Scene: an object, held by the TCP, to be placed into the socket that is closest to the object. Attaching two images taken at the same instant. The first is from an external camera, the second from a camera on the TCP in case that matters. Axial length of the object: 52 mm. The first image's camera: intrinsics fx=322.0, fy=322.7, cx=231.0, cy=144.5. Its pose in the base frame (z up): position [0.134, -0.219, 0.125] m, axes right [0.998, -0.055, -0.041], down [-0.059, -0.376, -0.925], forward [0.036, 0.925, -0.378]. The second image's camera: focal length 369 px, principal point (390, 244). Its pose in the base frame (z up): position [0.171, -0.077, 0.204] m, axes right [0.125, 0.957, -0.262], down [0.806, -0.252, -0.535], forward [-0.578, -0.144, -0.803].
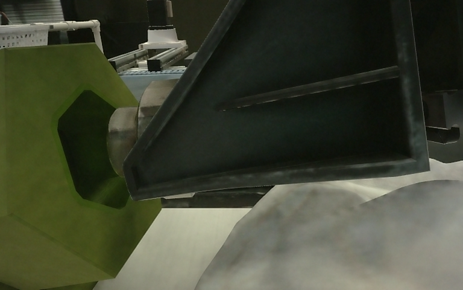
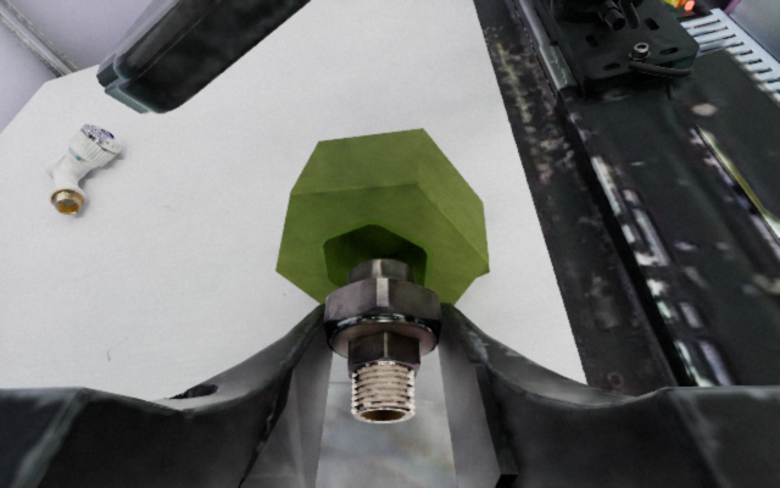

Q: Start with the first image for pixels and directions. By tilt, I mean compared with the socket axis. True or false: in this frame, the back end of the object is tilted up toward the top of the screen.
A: False
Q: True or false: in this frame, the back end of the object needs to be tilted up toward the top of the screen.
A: True
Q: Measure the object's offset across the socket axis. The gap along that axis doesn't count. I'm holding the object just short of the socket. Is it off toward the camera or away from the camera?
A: It's off away from the camera.
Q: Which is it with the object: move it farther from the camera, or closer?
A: Move it closer to the camera, 3.8 mm.
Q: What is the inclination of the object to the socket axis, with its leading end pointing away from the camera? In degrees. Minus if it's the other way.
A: -8
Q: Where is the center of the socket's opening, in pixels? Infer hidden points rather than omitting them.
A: (105, 150)
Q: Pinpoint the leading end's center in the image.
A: (121, 144)
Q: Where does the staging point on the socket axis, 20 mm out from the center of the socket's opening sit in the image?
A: (153, 137)
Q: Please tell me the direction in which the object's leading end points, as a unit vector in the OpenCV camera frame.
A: [-0.99, 0.09, 0.08]
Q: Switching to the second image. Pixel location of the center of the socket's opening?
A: (375, 267)
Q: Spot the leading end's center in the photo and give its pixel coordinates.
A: (382, 276)
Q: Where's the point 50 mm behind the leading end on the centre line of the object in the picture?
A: (383, 410)
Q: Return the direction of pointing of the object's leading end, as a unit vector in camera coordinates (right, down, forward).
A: [-0.01, -0.79, 0.62]
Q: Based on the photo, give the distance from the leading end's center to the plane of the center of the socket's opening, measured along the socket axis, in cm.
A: 0.46 cm
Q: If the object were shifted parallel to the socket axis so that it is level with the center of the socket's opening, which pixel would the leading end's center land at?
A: (384, 267)
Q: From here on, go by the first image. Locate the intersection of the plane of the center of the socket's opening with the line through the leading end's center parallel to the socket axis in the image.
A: (110, 147)
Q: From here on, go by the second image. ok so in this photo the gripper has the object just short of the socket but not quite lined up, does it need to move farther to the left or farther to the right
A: farther to the left
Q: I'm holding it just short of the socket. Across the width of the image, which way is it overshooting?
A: To the right.
